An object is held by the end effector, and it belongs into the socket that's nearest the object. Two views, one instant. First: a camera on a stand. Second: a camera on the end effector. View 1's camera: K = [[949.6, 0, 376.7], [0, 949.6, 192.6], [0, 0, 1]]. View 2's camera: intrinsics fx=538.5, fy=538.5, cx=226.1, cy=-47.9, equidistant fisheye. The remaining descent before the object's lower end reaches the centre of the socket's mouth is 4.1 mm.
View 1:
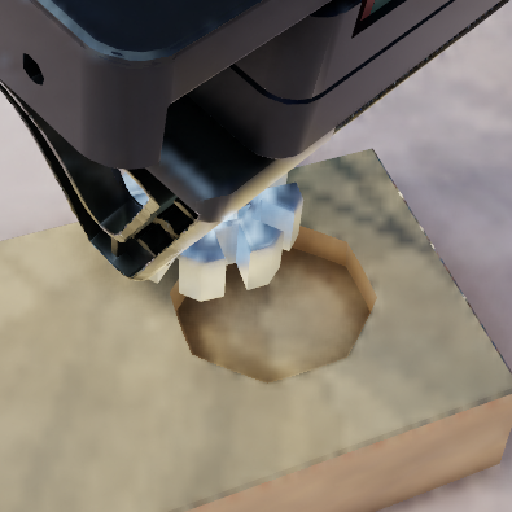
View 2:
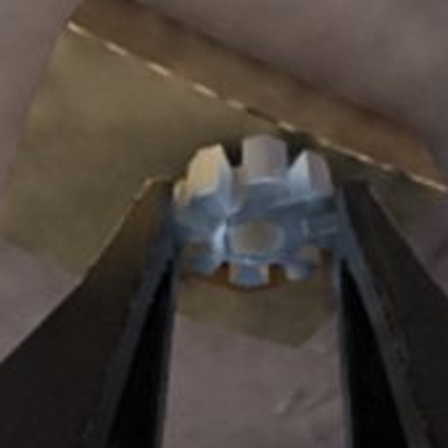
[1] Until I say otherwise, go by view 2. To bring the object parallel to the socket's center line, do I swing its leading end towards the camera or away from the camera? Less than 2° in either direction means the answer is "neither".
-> away
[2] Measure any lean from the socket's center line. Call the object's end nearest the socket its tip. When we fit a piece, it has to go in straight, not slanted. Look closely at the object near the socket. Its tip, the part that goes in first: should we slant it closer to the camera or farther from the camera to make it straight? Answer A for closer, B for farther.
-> B
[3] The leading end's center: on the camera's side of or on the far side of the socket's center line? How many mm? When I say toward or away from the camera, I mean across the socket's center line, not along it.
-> camera's side, 17.2 mm
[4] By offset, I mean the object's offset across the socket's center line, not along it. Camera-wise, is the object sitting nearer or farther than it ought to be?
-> nearer
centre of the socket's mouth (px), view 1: (274, 295)
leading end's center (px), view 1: (210, 230)
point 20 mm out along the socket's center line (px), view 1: (272, 220)
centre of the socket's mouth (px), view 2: (250, 240)
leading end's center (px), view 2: (255, 194)
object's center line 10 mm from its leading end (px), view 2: (256, 231)
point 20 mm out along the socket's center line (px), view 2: (250, 308)
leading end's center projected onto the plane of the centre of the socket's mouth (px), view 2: (255, 182)
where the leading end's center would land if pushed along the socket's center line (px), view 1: (211, 244)
